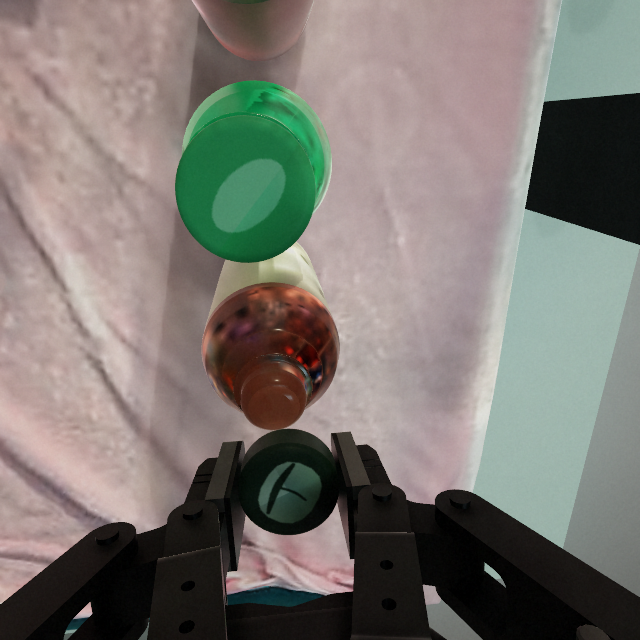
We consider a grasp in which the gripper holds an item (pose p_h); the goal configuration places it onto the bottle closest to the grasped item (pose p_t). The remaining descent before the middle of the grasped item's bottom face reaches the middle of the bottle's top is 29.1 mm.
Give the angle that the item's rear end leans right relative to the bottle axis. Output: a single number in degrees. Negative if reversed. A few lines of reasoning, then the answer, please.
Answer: Leading end at [289, 469]
10 mm back along its center line: [290, 484]
If it were straight, that would be at [291, 491]
The difference has a component of 0.6 px left
At about 3.23 px/mm, that's 0.6 / 3.23 = 0.2 mm
Its rear end leans asin(0.2 / 10) = 1° that way, so its leading end points right
Answer: -1

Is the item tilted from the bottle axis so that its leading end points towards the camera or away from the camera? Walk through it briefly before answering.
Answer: If it were straight, the item would be seen about 41° from end-on
It's seen about 26° from end-on
Its rear end leans 41 - 26 = 15° towards the camera, so its leading end points away from the camera
Answer: away

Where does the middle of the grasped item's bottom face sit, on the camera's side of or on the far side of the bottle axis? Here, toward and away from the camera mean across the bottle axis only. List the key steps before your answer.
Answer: Leading end at [289, 469], bottle at [274, 409]
Gap along the axis ≈ 29.1 mm
Pushed straight on, it lands at [286, 417]
Its miss has a component of 9.5 px away from the camera
Scale that way ≈ 2.16 px/mm
Offset = 9.5 / 2.16 = 4.4 mm
Answer: far side

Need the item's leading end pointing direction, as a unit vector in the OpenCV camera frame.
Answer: [-0.09, -0.13, 0.99]

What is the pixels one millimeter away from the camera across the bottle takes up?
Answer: 2.2

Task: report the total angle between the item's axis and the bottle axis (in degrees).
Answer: 16
